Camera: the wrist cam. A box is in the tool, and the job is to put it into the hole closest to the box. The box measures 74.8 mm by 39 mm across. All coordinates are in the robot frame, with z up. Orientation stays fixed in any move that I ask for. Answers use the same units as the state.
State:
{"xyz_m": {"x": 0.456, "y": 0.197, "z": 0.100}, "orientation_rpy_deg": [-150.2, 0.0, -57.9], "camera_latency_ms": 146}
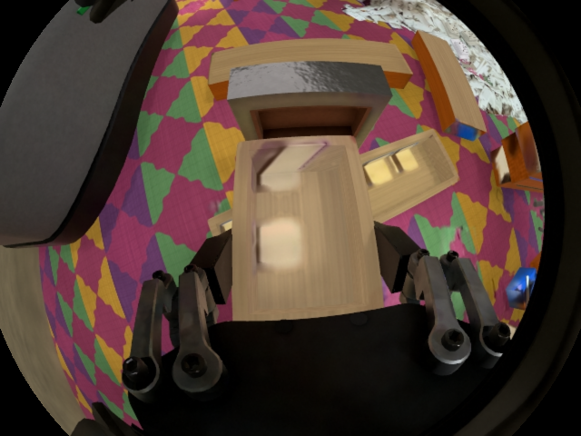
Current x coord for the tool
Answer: 0.456 m
